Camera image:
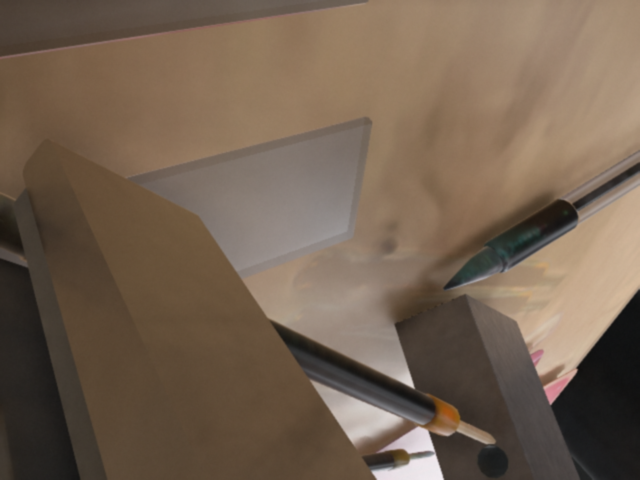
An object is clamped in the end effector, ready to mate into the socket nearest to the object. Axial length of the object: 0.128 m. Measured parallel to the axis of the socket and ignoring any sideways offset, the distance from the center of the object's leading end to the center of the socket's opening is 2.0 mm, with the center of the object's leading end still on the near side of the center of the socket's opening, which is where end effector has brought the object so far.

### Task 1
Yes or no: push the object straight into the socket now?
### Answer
No. Tilt the object's rear end 12.6° toward the bottom of the picture and 7.4° toward the viewer, pivoting on its leading end. Move the object 4.1 mm toward the bottom of the picture and 1.6 mm away from the viewer. Then guide it straight in.
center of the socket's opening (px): (492, 461)
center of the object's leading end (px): (493, 441)
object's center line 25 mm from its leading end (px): (436, 415)
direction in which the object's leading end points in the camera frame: [0.62, 0.41, 0.67]
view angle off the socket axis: 16.4°
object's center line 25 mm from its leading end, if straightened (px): (455, 443)
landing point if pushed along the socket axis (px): (496, 441)
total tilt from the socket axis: 14.6°
